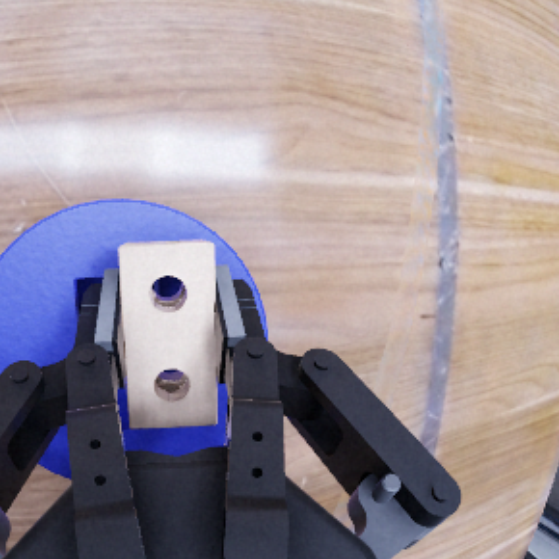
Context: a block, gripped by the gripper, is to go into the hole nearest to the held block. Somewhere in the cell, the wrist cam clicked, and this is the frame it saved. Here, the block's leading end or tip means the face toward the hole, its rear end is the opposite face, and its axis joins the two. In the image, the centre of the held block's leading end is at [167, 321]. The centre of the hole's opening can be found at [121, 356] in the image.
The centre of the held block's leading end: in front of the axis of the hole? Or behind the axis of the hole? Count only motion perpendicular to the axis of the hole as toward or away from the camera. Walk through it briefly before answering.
Leading end at [167, 321], hole at [121, 356]
Gap along the axis ≈ 3.6 mm
Pushed straight in, it lands at [166, 319]
Its miss has a component of 18.6 px toward the viewer
Scale that way ≈ 2.47 px/mm
Offset = 18.6 / 2.47 = 7.5 mm
Answer: In front

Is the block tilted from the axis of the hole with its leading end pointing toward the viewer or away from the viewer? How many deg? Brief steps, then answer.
Leading end at [167, 321]
30 mm back along its center line: [170, 341]
If it were straight, that would be at [182, 341]
The difference has a component of 4.3 px toward the viewer
At about 3.02 px/mm, that's 4.3 / 3.02 = 1.4 mm
Its rear end leans asin(1.4 / 30) = 3° that way, so its leading end points away from the viewer
Answer: 3° away

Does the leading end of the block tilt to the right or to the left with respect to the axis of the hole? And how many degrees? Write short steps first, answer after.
Leading end at [167, 321]
30 mm back along its center line: [170, 341]
If it were straight, that would be at [182, 341]
The difference has a component of 11.3 px to the left
At about 3.17 px/mm, that's 11.3 / 3.17 = 3.6 mm
Its rear end leans asin(3.6 / 30) = 7° that way, so its leading end points to the right
Answer: 7° right

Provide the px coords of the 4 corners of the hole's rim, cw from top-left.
[73, 278], [158, 273], [166, 425], [88, 432]
